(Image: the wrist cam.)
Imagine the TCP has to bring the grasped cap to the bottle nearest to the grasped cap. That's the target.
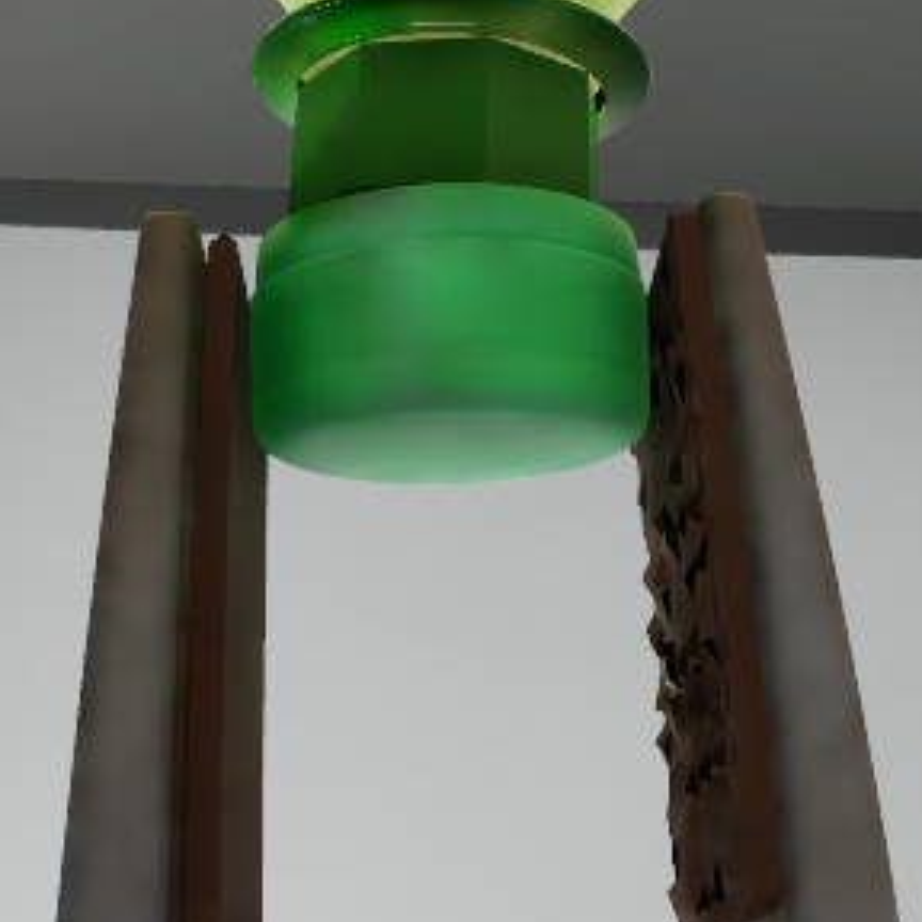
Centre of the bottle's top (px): (446,240)
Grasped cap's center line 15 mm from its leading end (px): (452,446)
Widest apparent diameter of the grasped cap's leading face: 381 px
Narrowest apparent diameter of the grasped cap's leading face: 130 px
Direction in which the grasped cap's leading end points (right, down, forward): [-0.01, -0.92, 0.39]
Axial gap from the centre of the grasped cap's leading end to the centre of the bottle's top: 1.4 mm
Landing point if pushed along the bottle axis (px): (447,238)
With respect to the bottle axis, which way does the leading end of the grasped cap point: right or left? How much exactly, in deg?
Left, 4 degrees
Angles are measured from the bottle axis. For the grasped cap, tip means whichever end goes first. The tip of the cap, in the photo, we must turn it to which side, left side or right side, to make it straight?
right
